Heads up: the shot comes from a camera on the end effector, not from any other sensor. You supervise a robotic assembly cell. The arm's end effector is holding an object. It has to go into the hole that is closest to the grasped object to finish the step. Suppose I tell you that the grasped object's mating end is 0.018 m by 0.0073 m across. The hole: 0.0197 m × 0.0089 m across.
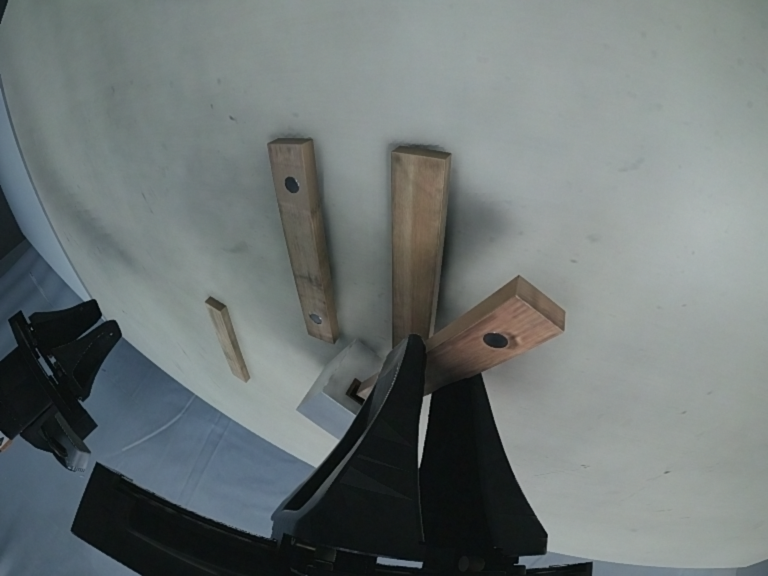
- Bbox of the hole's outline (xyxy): [349, 381, 387, 416]
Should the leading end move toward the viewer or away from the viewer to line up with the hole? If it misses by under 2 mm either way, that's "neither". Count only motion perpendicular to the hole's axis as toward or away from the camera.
neither
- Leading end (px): (374, 396)
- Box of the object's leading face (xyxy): [355, 382, 391, 411]
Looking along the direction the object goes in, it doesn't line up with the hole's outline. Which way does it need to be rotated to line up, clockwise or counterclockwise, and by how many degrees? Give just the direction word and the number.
clockwise 5.0
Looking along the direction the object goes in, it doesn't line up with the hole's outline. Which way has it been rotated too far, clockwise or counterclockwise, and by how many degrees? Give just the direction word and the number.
counterclockwise 5.0
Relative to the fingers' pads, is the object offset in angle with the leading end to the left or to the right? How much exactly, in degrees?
0.6° right
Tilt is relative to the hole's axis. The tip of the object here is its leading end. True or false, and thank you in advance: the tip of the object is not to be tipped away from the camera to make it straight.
True
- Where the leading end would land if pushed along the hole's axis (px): (369, 399)
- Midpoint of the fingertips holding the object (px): (428, 361)
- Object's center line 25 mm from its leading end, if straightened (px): (399, 383)
